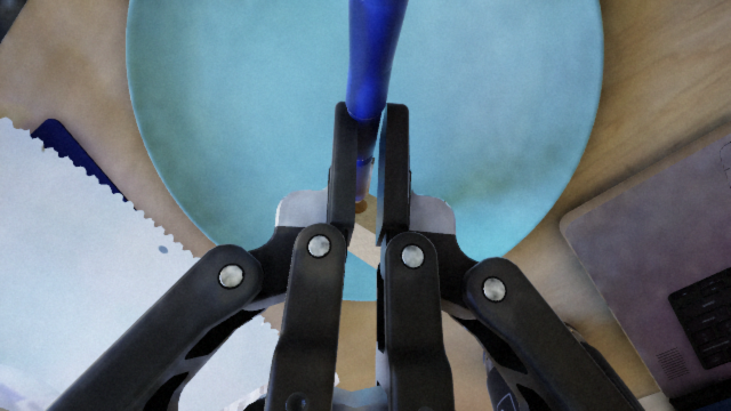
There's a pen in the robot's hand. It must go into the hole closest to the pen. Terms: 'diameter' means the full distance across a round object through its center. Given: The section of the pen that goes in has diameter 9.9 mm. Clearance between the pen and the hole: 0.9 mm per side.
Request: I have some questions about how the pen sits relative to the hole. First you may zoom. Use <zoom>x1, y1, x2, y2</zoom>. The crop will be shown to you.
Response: <zoom>310, 110, 430, 230</zoom>
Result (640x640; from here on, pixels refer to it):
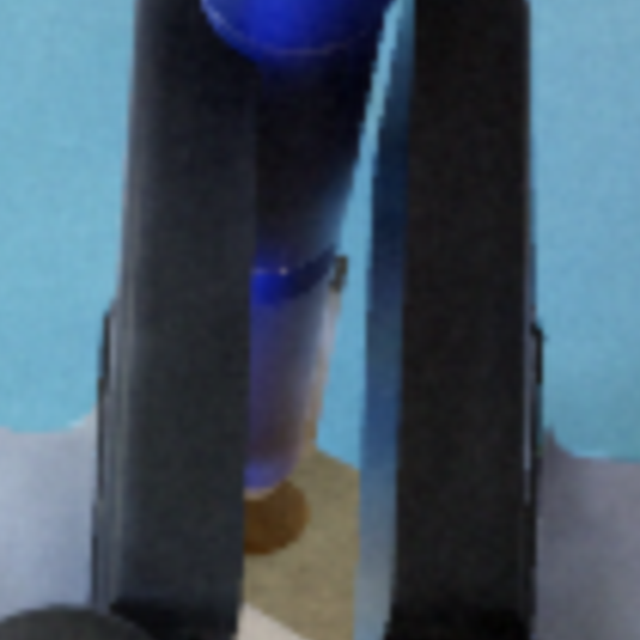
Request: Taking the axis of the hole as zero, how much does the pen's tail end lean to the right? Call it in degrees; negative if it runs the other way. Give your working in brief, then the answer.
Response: Leading end at (248, 469)
50 mm back along its center line: (271, 257)
If it were straight, that would be at (251, 19)
The difference has a component of 21.1 px to the right
At about 13.51 px/mm, that's 21.1 / 13.51 = 1.6 mm
Its tail end leans asin(1.6 / 50) = 2° that way, so its leading end points to the left
So: 2
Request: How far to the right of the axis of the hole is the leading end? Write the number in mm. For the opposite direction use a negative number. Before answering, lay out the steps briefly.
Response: Leading end at (248, 469), hole at (251, 512)
Gap along the axis ≈ 6.3 mm
Pushed straight in, it lands at (248, 512)
Its miss has a component of 2.6 px to the left
Scale that way ≈ 9.94 px/mm
Offset = 2.6 / 9.94 = 0.3 mm
So: -0.3
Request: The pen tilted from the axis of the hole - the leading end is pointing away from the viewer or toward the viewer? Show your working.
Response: If it were straight, the pen would be seen about 44° from end-on
It's seen about 18° from end-on
Its tail end leans 44 - 18 = 26° toward the viewer, so its leading end points away from the viewer
So: away
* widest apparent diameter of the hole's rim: 117 px
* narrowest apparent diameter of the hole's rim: 86 px
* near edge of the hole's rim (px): (251, 556)
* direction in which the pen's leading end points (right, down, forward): [-0.06, 0.28, 0.96]
